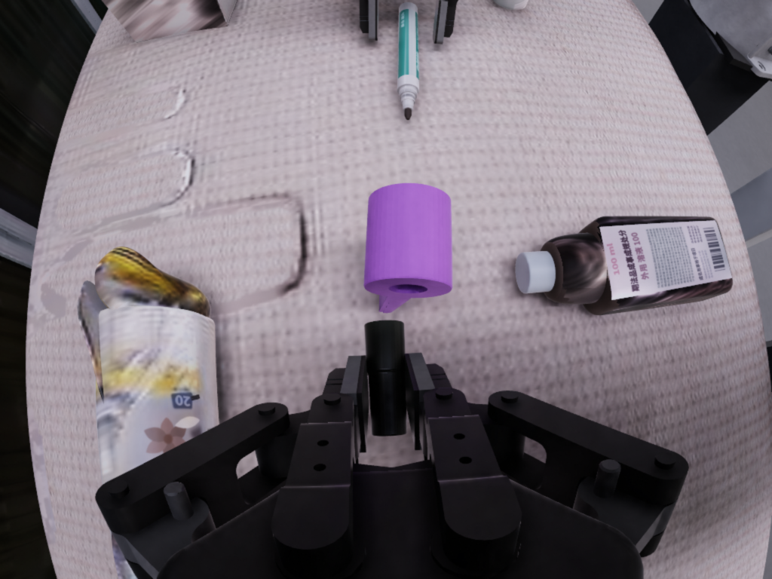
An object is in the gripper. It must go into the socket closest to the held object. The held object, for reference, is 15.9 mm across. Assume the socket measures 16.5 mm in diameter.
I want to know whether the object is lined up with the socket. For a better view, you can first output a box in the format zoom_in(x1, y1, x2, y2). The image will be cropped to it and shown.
zoom_in(220, 250, 500, 530)
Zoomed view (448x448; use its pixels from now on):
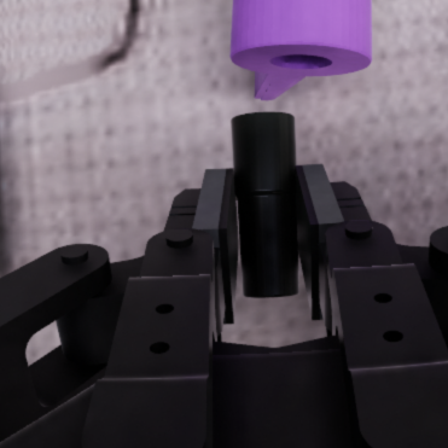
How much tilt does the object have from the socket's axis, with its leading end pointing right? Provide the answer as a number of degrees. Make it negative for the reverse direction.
-4.9
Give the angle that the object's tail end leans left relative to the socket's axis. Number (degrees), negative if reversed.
-4.9
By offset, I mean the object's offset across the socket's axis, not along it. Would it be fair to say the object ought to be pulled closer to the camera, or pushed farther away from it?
pushed
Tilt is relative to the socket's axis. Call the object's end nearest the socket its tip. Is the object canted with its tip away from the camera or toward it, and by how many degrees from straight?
Tip away from the camera, 3.1°
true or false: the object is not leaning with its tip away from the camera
false
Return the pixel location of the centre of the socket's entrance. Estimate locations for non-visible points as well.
(301, 62)
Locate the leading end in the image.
(262, 118)
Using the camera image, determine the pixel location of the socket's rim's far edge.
(300, 68)
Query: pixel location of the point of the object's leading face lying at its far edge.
(263, 123)
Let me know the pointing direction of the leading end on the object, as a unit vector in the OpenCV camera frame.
[-0.05, -0.96, 0.28]
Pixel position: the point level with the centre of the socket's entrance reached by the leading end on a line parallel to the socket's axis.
(265, 54)
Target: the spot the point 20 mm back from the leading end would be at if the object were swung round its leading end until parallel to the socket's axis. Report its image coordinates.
(259, 198)
